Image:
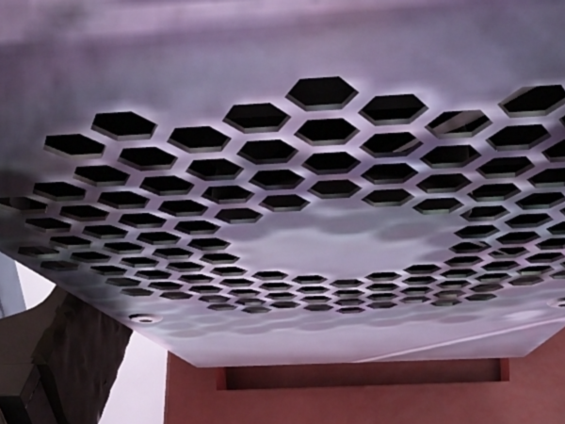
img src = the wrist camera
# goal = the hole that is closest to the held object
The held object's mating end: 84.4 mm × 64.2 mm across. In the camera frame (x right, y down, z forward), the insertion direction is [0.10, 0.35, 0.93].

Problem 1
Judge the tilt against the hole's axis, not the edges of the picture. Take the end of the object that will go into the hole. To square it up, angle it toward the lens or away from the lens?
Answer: Toward the lens
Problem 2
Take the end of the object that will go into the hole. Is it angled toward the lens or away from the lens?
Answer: Away from the lens
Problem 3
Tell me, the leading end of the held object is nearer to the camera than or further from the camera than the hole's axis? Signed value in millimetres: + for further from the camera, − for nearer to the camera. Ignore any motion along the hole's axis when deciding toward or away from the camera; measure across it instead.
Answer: 0
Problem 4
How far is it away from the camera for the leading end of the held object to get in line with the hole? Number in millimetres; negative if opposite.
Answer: 0
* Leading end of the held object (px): (352, 243)
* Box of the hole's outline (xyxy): [214, 175, 512, 390]
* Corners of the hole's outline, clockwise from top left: (220, 191), (488, 175), (512, 381), (214, 390)
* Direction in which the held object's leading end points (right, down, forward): [0.09, 0.27, 0.96]
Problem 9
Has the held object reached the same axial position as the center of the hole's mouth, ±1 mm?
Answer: No
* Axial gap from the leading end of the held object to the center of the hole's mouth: 27 mm
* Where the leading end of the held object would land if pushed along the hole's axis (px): (356, 278)
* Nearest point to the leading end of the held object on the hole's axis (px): (352, 244)
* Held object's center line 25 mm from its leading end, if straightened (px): (348, 202)
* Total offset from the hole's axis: 0 mm
